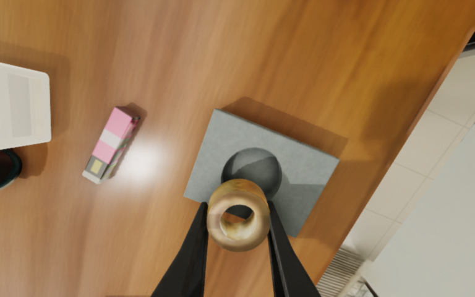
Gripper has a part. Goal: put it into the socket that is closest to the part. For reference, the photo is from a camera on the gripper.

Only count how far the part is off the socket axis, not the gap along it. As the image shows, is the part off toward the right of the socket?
No
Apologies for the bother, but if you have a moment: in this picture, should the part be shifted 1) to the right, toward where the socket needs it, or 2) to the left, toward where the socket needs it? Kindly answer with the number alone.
1
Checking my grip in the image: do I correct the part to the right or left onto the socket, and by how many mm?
Right, 11.0 mm
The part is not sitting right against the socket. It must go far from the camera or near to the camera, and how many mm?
Near to the camera, by 19.6 mm.
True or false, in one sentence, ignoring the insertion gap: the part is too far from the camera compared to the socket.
True, it is too far from the camera.
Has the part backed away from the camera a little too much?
Yes
